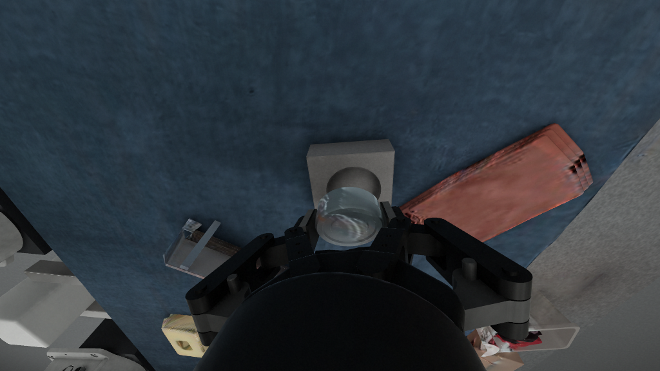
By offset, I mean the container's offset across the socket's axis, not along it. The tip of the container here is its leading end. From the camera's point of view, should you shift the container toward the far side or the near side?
The far side
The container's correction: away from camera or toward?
Away from the camera.
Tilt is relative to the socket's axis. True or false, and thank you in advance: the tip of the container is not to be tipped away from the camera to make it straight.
False
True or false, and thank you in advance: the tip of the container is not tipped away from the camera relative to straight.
True
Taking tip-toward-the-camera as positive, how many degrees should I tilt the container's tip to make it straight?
-12.5 degrees
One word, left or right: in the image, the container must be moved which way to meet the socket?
right
